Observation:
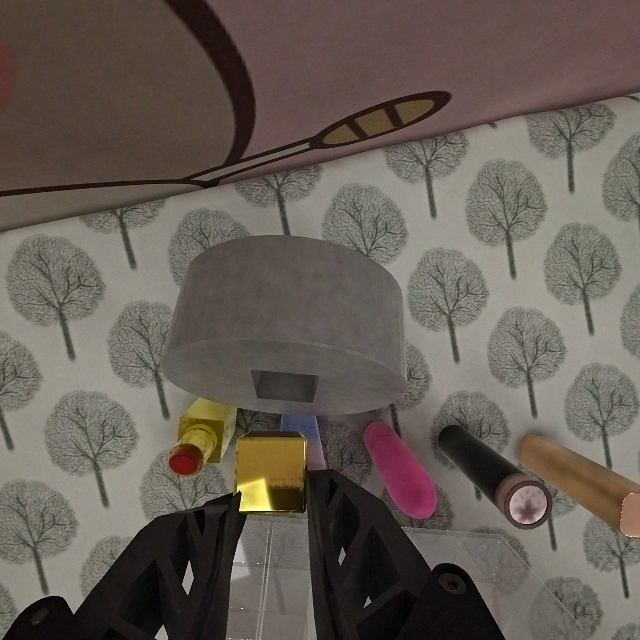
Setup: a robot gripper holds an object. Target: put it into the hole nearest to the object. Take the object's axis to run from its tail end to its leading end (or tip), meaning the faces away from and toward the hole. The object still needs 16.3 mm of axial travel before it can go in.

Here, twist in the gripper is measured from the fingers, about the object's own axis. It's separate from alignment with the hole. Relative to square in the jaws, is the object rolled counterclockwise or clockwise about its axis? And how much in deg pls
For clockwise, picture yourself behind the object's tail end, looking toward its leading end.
Counterclockwise, 1°
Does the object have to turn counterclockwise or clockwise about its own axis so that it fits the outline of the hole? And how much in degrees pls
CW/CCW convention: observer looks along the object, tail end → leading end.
Counterclockwise, 1°
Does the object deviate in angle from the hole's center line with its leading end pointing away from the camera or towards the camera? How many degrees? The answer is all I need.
Towards, 13°
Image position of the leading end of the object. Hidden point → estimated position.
(273,433)
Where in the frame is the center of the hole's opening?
(285,388)
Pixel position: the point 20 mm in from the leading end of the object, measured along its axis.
(271,496)
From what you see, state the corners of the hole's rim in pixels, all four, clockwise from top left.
(250,369), (320,375), (312,402), (257,398)
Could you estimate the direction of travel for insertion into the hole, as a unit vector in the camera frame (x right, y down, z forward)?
[0.06, -0.89, 0.46]
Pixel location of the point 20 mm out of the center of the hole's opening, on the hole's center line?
(279,445)
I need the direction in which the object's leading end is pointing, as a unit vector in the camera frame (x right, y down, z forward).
[0.01, -0.97, 0.24]
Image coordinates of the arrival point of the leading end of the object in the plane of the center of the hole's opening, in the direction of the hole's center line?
(279,387)
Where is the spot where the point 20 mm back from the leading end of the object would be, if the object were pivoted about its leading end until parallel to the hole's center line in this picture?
(266,497)
